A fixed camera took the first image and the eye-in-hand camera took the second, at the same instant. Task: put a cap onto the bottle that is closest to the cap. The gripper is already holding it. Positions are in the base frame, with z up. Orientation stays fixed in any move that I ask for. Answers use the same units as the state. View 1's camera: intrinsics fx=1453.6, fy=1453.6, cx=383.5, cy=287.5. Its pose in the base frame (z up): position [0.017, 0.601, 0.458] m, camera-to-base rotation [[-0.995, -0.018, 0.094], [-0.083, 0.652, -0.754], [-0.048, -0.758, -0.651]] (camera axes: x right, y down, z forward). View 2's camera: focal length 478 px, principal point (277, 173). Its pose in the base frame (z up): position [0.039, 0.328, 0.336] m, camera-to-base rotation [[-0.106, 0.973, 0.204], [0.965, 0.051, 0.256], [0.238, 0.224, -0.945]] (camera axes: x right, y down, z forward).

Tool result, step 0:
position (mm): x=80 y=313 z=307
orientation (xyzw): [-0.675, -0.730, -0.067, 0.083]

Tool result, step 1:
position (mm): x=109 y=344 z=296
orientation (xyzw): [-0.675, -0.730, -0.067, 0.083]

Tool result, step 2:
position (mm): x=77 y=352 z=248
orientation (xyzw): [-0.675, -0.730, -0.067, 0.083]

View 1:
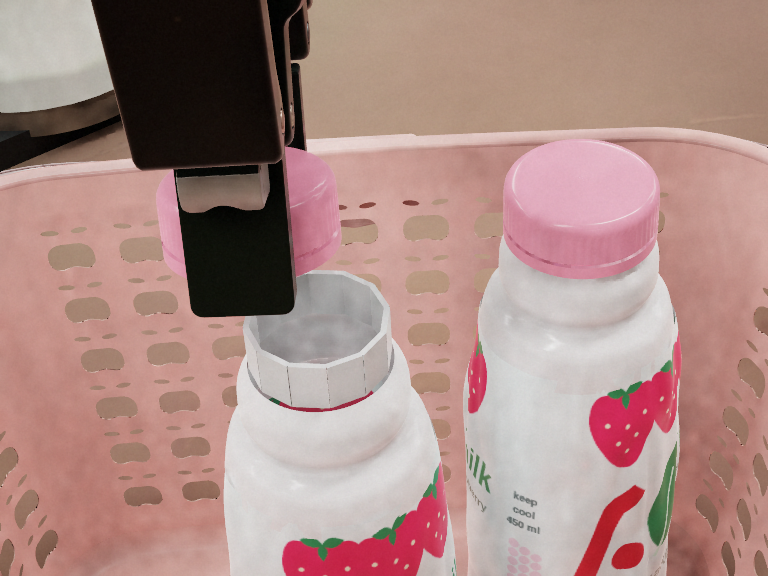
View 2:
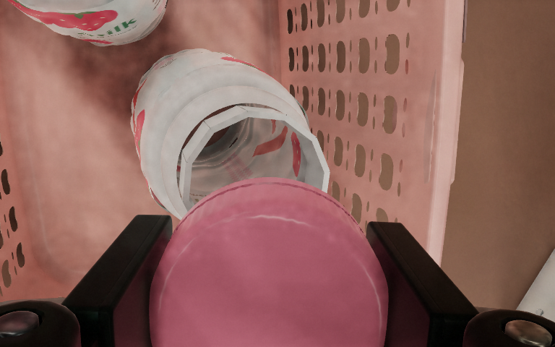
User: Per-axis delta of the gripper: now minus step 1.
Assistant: x=-32 y=8 z=-48

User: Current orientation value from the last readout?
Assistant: [-0.675, -0.730, -0.067, 0.083]
